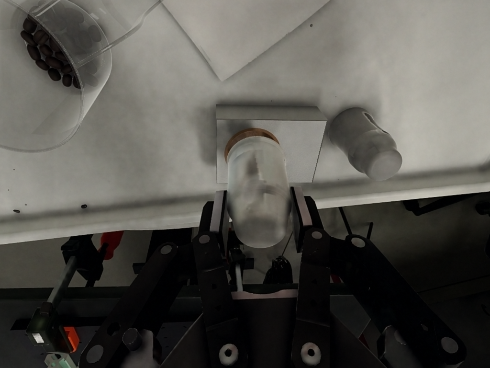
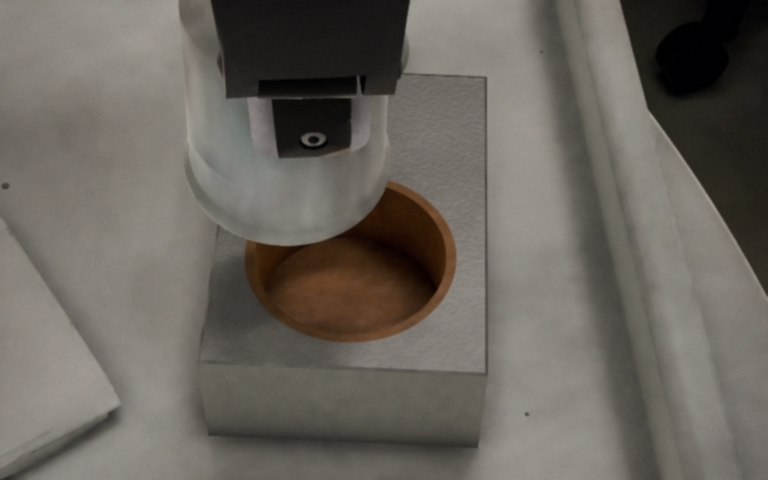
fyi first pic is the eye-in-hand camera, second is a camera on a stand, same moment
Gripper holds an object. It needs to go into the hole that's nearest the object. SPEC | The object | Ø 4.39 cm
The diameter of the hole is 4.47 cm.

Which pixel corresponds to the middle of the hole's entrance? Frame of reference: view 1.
[252, 154]
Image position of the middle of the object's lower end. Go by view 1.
[256, 161]
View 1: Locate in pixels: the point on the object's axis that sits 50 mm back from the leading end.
[259, 207]
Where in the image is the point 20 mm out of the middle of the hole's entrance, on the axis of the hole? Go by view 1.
[255, 166]
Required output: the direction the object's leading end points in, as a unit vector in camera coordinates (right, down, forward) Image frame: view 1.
[-0.01, -0.62, 0.78]
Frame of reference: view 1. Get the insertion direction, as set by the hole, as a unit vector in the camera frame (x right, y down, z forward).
[-0.09, -0.60, 0.80]
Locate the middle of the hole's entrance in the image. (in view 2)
[350, 254]
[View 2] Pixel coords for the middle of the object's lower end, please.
[287, 162]
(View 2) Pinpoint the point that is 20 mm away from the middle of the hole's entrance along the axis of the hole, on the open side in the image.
[350, 199]
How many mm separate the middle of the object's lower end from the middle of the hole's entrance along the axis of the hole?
33.9 mm
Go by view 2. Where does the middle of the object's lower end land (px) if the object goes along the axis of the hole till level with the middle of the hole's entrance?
[293, 258]
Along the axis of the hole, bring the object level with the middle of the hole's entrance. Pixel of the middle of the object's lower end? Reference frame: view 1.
[251, 140]
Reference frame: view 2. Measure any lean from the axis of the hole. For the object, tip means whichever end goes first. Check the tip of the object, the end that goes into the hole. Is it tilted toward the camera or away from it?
Away from it
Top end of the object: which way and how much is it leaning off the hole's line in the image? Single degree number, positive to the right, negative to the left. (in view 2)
2°
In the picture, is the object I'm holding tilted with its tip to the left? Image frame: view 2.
Yes
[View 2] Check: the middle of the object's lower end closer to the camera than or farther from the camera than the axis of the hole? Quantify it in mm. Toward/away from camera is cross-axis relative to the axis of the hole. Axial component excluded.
Closer, 0.8 mm
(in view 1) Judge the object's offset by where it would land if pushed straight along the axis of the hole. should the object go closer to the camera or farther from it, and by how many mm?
farther from the camera, 13.4 mm
